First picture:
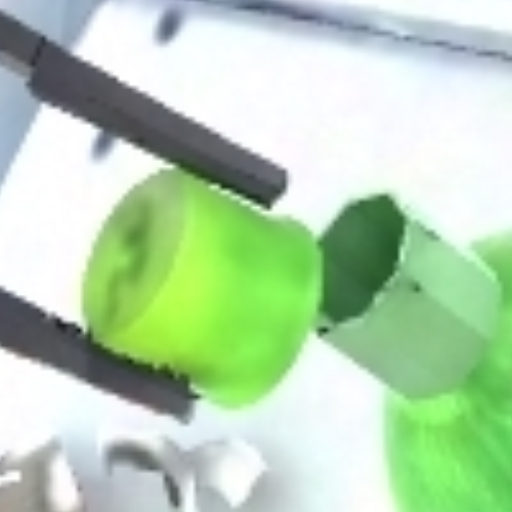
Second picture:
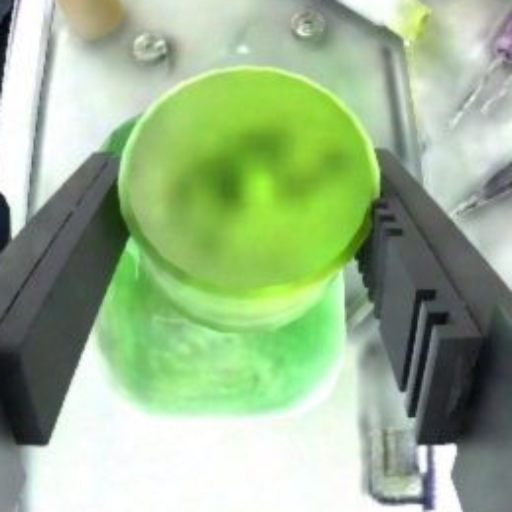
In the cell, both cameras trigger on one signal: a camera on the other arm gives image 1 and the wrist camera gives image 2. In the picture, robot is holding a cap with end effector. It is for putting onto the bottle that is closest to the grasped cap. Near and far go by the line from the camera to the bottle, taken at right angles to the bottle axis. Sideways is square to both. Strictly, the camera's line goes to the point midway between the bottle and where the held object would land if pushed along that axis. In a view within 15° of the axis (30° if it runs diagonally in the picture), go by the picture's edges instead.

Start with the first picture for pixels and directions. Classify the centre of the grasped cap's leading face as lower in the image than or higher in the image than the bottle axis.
Lower
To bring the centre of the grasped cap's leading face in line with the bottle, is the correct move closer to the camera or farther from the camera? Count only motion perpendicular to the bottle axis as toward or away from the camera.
Closer
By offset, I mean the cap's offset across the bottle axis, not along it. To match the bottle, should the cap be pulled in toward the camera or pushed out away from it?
Pulled in
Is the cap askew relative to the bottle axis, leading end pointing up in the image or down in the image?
Up
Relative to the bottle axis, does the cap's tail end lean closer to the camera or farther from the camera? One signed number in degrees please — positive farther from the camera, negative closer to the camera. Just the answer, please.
0
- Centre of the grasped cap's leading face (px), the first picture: x=260, y=315
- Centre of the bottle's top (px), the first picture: x=353, y=259
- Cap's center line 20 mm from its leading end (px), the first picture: x=189, y=274
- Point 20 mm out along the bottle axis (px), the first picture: x=287, y=210
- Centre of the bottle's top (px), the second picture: x=160, y=169
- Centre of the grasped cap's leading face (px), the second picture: x=241, y=232
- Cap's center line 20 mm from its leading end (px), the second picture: x=238, y=193
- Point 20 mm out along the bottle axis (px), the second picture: x=135, y=122
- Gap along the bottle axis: 3.9 mm
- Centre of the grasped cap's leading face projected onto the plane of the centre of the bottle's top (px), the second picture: x=242, y=238
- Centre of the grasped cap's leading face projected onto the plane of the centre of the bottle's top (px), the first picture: x=273, y=324
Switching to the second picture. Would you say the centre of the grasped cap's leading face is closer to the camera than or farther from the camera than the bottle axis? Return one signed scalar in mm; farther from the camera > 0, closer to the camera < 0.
-19.7
